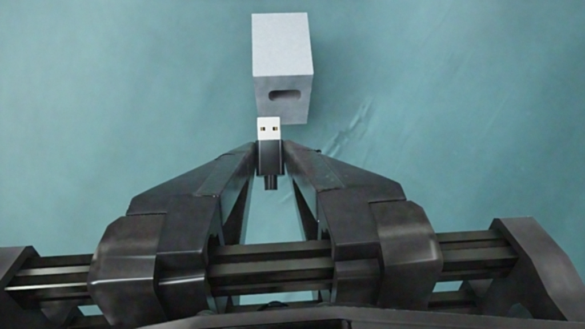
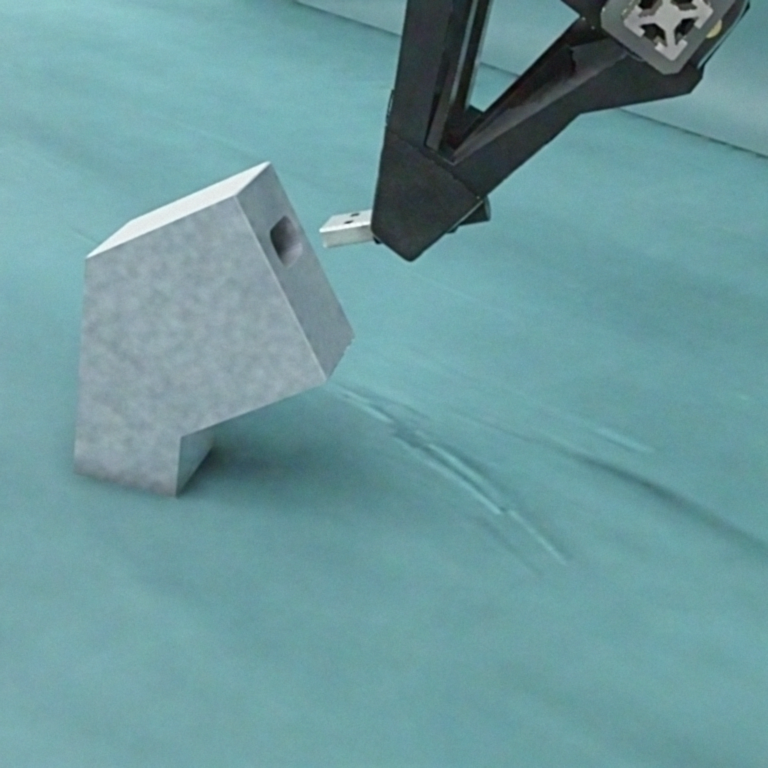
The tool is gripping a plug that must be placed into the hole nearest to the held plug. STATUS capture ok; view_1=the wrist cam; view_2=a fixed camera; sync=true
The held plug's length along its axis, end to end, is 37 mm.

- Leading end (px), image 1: (268, 118)
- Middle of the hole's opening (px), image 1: (284, 95)
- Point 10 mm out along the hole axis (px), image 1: (285, 111)
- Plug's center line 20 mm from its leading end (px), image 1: (269, 156)
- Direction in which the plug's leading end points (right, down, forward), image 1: [-0.05, -0.98, 0.18]
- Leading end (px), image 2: (328, 232)
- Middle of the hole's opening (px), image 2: (286, 241)
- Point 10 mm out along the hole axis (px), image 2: (323, 226)
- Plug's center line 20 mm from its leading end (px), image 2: (413, 218)
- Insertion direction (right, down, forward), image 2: [-0.88, 0.32, 0.34]
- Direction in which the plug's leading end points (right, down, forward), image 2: [-0.95, 0.12, 0.28]
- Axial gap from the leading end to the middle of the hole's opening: 13.9 mm
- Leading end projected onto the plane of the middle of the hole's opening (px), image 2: (276, 253)
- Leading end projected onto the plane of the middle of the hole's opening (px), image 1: (267, 96)
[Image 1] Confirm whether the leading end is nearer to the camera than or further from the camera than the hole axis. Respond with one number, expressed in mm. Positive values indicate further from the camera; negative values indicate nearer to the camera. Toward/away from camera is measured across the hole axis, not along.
-0.1
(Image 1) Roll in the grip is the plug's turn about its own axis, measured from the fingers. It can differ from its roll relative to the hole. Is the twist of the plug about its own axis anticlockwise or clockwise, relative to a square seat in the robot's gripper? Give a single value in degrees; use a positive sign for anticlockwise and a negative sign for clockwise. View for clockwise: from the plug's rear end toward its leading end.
-1
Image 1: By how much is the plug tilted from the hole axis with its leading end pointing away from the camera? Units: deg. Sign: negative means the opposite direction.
-13
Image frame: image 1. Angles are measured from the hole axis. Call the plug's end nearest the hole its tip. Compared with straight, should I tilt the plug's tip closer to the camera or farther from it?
Farther from the camera.
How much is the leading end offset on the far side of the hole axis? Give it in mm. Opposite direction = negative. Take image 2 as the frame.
-8.9
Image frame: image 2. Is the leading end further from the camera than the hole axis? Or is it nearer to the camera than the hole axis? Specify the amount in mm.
8.9 mm nearer
